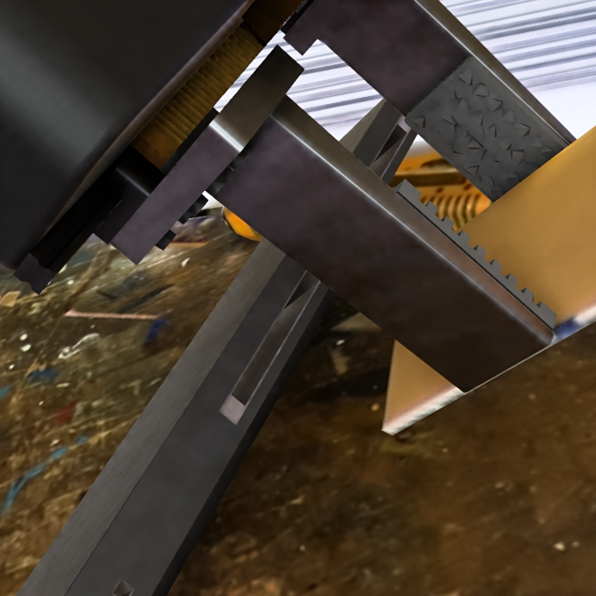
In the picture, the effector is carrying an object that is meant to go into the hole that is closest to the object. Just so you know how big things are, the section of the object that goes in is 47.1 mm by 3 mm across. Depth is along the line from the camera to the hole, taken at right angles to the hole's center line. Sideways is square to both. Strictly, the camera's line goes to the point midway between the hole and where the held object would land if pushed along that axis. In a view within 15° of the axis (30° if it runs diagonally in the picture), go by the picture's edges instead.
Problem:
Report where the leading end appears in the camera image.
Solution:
(397, 349)
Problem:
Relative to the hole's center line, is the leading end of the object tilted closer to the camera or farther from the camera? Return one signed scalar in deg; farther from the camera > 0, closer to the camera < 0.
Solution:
1
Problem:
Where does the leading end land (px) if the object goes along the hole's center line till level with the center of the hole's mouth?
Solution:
(338, 387)
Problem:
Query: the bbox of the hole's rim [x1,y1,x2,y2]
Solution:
[231, 270, 319, 406]
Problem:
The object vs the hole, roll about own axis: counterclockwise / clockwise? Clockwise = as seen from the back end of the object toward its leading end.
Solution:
Counterclockwise
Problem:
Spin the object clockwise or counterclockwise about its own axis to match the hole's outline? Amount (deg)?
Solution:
Clockwise, 15 degrees
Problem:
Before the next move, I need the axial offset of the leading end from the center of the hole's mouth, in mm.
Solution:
24 mm
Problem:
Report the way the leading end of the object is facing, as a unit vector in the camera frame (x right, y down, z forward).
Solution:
[-0.54, 0.44, 0.71]
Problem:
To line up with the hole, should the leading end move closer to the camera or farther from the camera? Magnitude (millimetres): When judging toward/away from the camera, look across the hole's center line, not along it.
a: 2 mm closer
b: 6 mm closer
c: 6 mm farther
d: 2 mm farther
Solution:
b
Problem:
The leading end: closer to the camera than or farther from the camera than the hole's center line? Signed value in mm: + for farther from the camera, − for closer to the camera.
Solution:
6
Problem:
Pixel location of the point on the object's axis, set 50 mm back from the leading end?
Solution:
(549, 247)
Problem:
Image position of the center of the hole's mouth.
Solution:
(278, 333)
